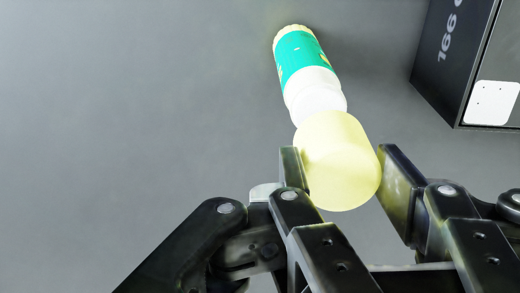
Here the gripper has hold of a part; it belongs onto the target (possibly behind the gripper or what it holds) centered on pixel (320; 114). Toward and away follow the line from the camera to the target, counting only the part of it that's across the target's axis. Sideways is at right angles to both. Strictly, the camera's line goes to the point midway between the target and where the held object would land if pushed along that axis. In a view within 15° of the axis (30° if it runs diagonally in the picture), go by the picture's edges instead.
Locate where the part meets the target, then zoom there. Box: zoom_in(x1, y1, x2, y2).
zoom_in(270, 70, 400, 200)
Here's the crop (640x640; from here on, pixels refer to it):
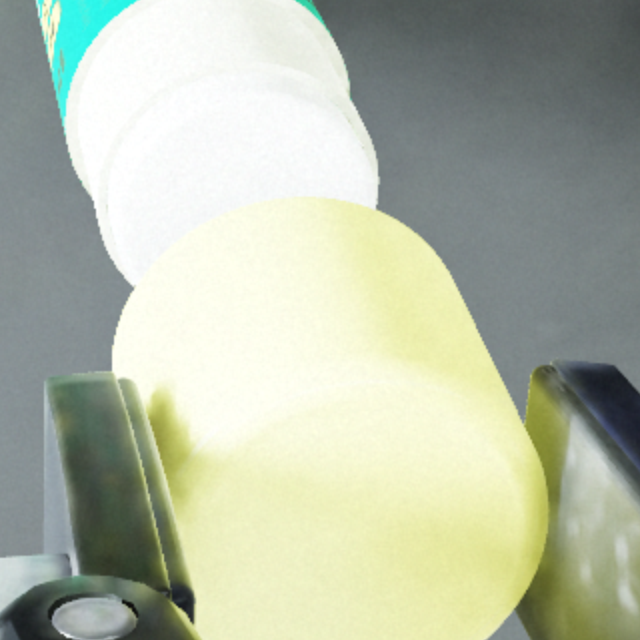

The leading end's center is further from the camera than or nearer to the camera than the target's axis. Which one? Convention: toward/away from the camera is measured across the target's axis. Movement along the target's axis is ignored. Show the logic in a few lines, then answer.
Leading end at (288, 356), target at (245, 217)
Gap along the axis ≈ 19.3 mm
Pushed straight on, it lands at (252, 259)
Its miss has a component of 42.0 px further from the camera
Scale that way ≈ 9.48 px/mm
Offset = 42.0 / 9.48 = 4.4 mm
Answer: Further

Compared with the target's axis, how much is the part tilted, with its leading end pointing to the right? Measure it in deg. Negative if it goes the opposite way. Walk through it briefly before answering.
Leading end at (288, 356)
20 mm back along its center line: (330, 480)
If it were straight, that would be at (332, 477)
The difference has a component of 3.4 px to the left
At about 12.83 px/mm, that's 3.4 / 12.83 = 0.3 mm
Its tail end leans asin(0.3 / 20) = 1° that way, so its leading end points to the right
Answer: 1

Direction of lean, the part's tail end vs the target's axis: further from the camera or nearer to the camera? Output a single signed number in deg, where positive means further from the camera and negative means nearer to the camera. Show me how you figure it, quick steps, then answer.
If it were straight, the part would be seen about 30° from end-on
It's seen about 31° from end-on
Its tail end leans 31 - 30 = 1° further from the camera, so its leading end points nearer to the camera
Answer: 1

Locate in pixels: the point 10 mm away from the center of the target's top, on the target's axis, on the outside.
(263, 264)

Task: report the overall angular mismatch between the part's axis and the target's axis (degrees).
1°
